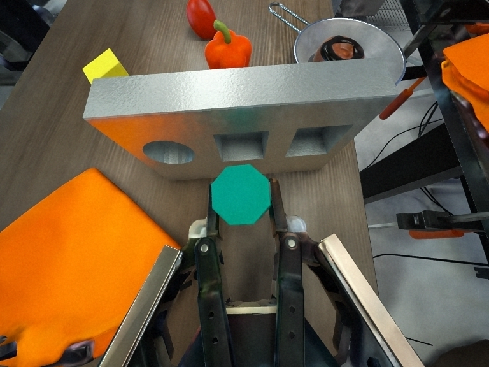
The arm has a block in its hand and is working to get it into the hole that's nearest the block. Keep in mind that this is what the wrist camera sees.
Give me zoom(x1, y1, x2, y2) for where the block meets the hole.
zoom(150, 90, 320, 260)
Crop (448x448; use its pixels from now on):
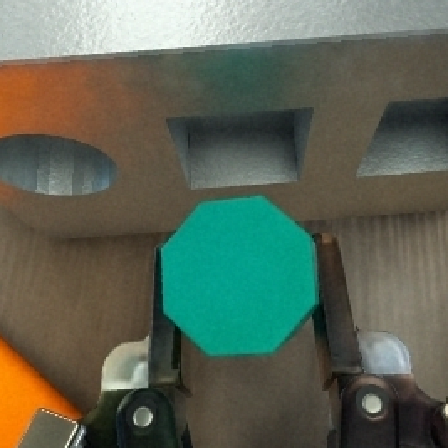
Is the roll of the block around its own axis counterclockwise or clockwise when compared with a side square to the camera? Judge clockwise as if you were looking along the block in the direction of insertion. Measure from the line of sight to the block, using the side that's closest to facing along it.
Counterclockwise
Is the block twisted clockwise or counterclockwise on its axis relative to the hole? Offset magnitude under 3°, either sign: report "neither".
Counterclockwise
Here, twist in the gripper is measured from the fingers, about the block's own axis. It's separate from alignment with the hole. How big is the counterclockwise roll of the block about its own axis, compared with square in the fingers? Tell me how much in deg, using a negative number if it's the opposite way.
12
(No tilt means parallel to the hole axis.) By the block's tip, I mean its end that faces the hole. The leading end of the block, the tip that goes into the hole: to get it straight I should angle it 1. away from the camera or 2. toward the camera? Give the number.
1
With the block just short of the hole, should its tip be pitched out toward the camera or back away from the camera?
Back away from the camera
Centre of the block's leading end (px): [248, 213]
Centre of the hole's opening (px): [242, 154]
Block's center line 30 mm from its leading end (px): [254, 321]
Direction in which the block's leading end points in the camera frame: [-0.06, -0.99, 0.12]
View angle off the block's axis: 79°
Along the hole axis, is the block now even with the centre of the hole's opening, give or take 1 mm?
No
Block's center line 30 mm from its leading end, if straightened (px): [256, 320]
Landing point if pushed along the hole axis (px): [244, 154]
